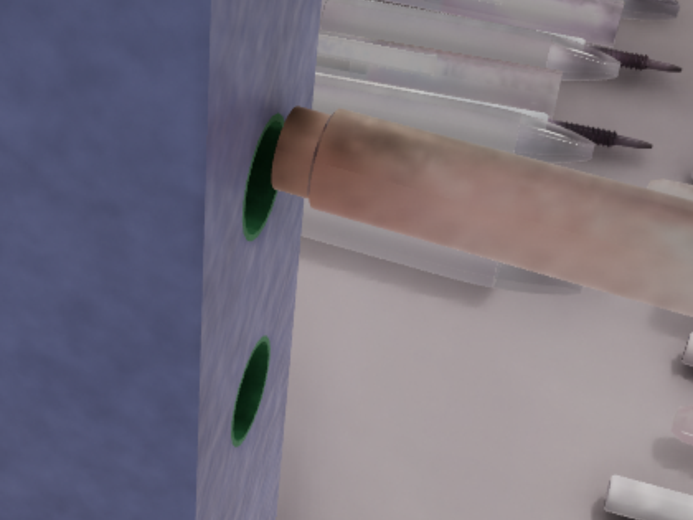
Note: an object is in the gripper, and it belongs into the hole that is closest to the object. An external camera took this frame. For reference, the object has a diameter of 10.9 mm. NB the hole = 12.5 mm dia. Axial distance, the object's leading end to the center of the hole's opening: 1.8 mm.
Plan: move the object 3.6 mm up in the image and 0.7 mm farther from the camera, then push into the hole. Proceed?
Not yet. That move goes the wrong way. Tilt the object's rear end 2 degrees up in the image, pivoting on its leading end. Move the object 3.6 mm down in the image and 0.7 mm farther from the camera. Then guide it straight in.
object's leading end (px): (286, 148)
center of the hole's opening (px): (264, 177)
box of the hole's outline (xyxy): [244, 120, 284, 234]
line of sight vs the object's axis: 76 degrees
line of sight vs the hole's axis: 76 degrees
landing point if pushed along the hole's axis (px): (271, 144)
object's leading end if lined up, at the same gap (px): (280, 181)
